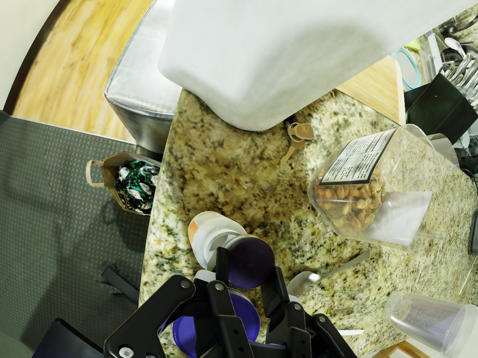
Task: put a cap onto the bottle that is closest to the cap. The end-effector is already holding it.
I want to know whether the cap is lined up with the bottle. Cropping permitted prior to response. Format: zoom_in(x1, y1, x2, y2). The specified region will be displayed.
zoom_in(170, 200, 280, 310)
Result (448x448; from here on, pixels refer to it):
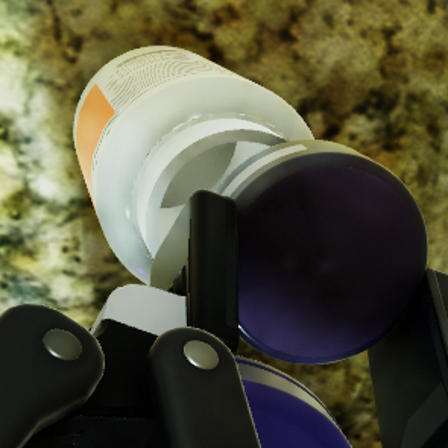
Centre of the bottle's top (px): [239, 220]
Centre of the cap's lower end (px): [303, 241]
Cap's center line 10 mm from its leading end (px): [318, 256]
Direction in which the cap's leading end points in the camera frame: [-0.25, 0.05, 0.97]
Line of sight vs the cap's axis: 23 degrees
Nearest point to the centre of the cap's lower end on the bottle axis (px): [246, 228]
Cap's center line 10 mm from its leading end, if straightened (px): [319, 256]
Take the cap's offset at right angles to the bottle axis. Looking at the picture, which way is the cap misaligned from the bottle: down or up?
Down
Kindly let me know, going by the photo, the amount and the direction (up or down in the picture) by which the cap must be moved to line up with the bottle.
Up, 3.4 mm
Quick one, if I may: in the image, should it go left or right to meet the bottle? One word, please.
left
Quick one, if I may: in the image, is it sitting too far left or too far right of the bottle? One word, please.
right
